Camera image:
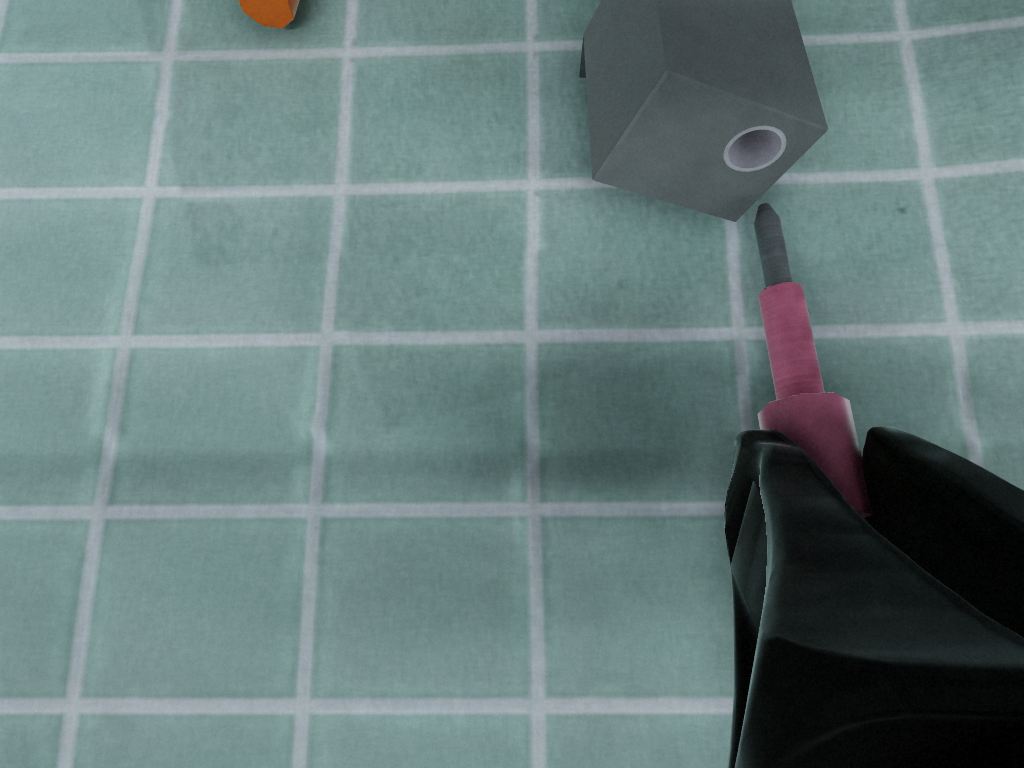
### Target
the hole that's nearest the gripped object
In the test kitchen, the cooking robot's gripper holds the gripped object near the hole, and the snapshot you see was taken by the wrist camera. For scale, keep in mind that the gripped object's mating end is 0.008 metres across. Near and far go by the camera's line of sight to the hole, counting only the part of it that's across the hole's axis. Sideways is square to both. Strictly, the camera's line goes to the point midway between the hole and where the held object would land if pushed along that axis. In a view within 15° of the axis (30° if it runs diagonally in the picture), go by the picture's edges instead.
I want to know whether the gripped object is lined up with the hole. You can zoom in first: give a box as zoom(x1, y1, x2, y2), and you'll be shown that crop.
zoom(590, 30, 910, 350)
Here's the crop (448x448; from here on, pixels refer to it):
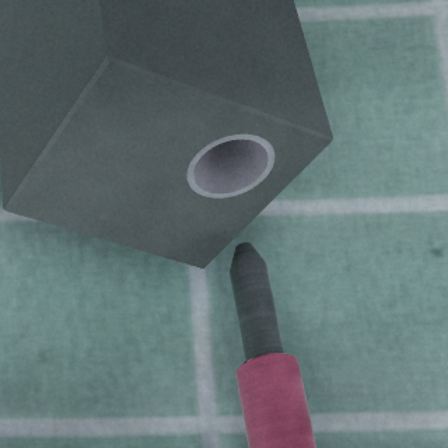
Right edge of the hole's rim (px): (268, 155)

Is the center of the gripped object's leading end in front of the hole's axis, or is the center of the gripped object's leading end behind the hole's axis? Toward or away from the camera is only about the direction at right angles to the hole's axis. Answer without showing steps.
Behind

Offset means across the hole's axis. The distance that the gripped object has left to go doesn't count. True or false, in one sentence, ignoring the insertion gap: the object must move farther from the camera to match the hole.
False, it must not move farther from the camera.
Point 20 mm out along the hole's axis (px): (255, 283)
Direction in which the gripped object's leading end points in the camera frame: [-0.03, -0.94, 0.35]
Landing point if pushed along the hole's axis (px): (237, 216)
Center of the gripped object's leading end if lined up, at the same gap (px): (236, 197)
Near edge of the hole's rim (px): (225, 141)
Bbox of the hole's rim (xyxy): [193, 139, 268, 193]
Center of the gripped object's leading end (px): (243, 245)

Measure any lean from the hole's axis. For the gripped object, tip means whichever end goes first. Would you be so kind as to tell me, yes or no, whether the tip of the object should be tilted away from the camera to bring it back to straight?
Yes

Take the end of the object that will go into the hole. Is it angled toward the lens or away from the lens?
Toward the lens
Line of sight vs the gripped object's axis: 58°
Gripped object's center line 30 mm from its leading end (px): (280, 439)
